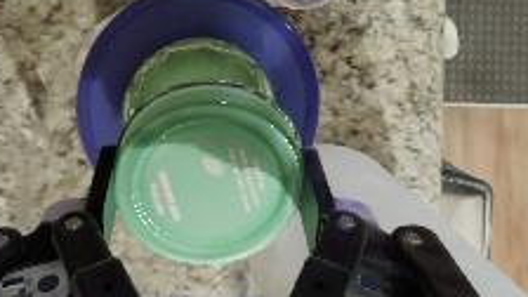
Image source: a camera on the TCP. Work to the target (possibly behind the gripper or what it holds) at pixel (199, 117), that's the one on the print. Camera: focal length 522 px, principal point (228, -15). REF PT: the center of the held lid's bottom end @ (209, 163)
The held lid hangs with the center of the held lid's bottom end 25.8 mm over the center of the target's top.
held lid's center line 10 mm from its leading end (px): (209, 180)
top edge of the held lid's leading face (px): (209, 77)
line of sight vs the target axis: 13°
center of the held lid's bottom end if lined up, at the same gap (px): (201, 132)
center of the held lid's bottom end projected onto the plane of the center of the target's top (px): (206, 144)

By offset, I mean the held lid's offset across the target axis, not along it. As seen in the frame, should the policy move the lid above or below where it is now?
Above

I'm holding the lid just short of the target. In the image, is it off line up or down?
down

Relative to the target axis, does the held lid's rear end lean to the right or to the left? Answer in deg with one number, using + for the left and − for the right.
1

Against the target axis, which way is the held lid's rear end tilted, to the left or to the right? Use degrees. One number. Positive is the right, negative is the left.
-1

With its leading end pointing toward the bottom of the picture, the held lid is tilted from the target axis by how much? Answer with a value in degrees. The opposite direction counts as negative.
-18

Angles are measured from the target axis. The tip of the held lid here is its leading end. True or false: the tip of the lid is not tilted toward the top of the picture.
False
